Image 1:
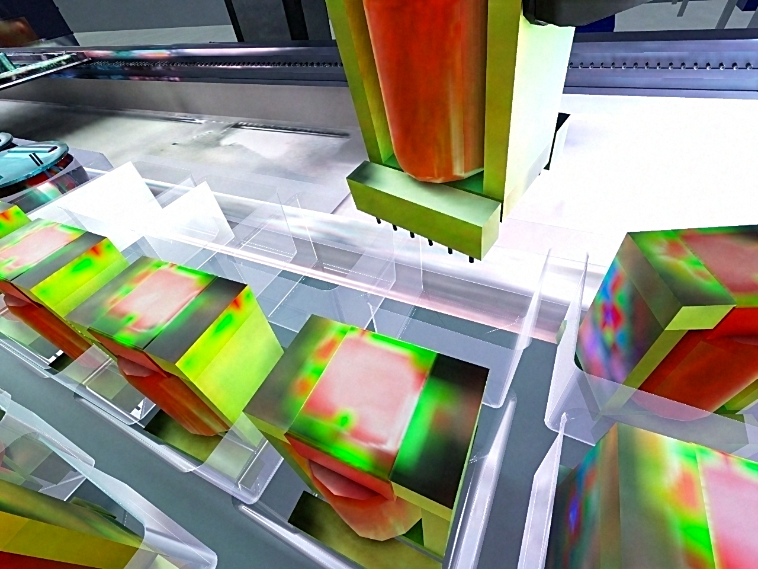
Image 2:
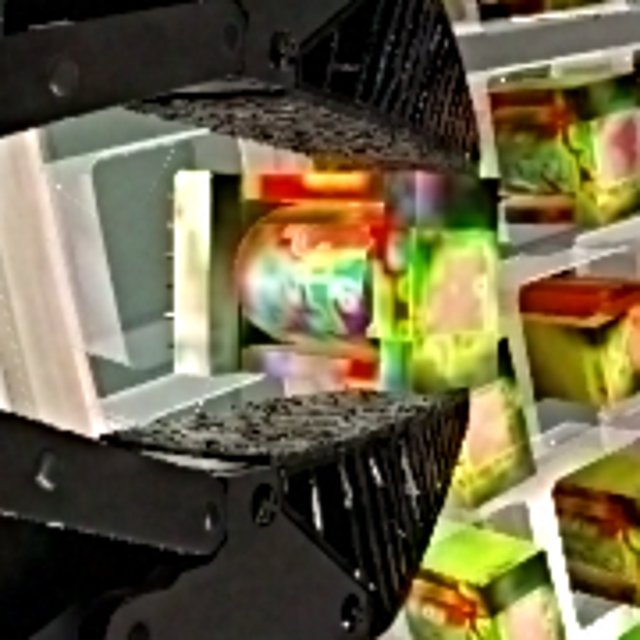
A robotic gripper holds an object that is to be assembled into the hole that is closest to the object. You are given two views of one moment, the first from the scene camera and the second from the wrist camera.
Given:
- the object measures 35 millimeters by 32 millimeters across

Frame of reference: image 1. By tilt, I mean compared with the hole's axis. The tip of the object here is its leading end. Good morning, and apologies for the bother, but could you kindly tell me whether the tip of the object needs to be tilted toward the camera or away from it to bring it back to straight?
Toward
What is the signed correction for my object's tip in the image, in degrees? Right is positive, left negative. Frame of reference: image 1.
-5°
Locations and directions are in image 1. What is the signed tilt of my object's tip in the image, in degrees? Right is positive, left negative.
5°
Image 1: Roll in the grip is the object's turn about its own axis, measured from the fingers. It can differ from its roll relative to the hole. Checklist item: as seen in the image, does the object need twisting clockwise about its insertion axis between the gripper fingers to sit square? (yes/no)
Yes
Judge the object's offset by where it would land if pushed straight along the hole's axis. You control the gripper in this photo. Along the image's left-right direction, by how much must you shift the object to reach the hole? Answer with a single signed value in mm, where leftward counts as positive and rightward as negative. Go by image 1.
-2.3 mm
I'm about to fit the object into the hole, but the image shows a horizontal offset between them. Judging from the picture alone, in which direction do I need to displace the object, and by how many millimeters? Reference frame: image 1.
Right, 2.3 mm.
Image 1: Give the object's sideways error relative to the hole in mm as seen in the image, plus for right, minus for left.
-2.3 mm
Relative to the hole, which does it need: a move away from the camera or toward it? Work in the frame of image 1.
toward
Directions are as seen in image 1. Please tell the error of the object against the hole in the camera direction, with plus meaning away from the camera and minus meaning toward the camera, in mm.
+4.7 mm
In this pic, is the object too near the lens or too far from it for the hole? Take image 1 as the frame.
Too far
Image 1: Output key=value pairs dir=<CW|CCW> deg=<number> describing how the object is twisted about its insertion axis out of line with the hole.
dir=CW deg=14
